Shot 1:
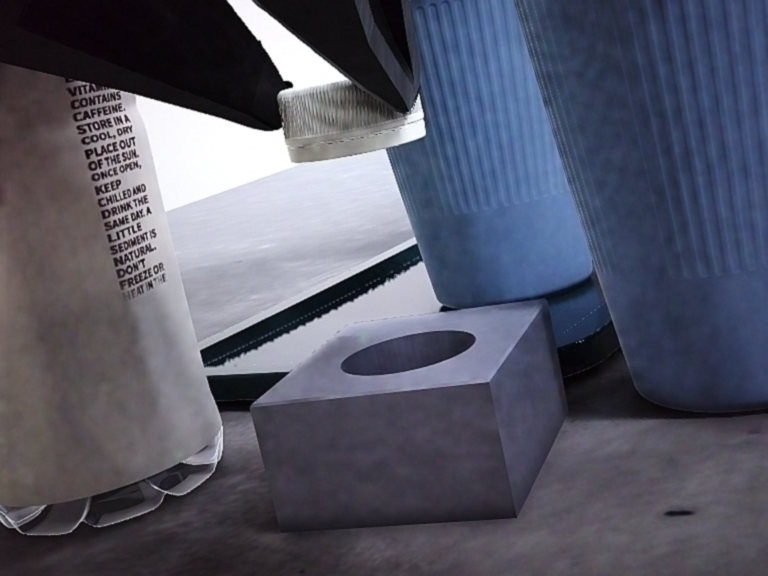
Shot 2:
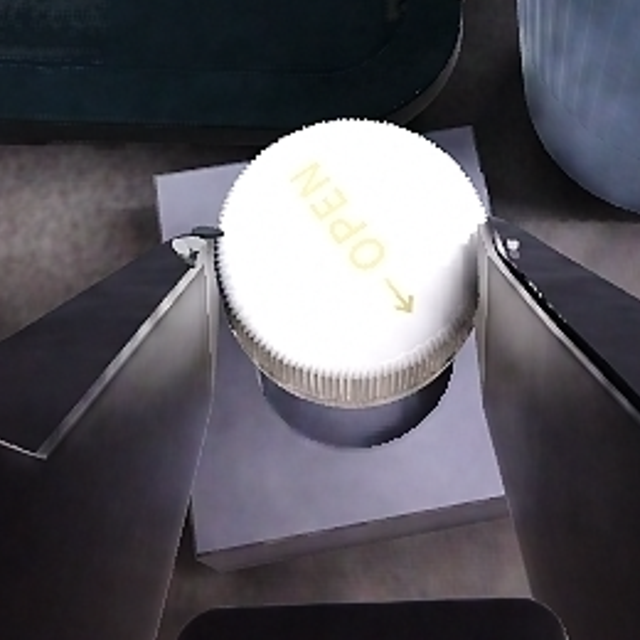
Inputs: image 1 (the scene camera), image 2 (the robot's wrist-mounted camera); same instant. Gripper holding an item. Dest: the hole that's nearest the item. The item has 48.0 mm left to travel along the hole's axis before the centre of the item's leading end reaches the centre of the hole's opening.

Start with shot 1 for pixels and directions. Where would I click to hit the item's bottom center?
(358, 148)

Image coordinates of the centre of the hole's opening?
(407, 352)

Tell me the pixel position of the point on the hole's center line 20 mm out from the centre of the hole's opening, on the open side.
(389, 267)

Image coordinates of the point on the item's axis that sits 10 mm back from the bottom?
(349, 102)

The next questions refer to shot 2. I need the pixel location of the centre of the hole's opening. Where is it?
(354, 346)

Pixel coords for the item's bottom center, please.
(354, 282)

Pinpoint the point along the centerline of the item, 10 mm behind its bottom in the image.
(353, 256)

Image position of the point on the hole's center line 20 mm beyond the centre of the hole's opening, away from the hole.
(350, 312)

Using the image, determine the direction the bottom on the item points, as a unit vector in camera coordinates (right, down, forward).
[-0.05, 0.38, 0.92]

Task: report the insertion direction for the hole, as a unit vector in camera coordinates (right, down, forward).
[-0.03, 0.38, 0.92]

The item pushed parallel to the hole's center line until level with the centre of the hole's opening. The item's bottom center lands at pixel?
(363, 372)

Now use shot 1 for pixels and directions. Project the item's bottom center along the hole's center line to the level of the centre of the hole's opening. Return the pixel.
(404, 357)

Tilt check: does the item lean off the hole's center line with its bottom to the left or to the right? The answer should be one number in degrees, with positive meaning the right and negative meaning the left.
-1

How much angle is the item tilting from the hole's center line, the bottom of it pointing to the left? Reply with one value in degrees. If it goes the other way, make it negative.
1

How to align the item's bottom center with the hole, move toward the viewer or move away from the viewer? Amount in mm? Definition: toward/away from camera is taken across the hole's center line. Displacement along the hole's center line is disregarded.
4.3 mm away

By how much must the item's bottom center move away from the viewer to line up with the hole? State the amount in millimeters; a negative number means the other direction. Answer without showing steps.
4.3
